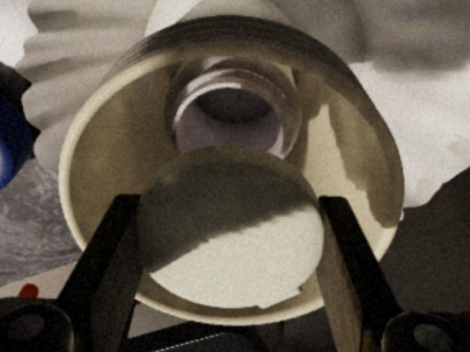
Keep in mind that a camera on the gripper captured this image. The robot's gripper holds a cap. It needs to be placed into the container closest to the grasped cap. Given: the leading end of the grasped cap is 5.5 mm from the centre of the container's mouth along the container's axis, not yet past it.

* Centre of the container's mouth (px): (225, 207)
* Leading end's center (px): (227, 221)
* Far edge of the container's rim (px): (223, 318)
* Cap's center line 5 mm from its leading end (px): (227, 235)
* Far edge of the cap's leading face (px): (226, 284)
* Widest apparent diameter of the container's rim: 322 px
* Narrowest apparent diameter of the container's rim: 259 px
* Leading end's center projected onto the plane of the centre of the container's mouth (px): (228, 206)
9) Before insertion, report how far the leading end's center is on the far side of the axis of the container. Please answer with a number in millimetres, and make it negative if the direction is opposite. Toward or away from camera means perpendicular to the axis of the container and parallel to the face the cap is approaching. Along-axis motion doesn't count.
-0.2
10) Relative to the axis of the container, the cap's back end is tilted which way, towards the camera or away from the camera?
Away
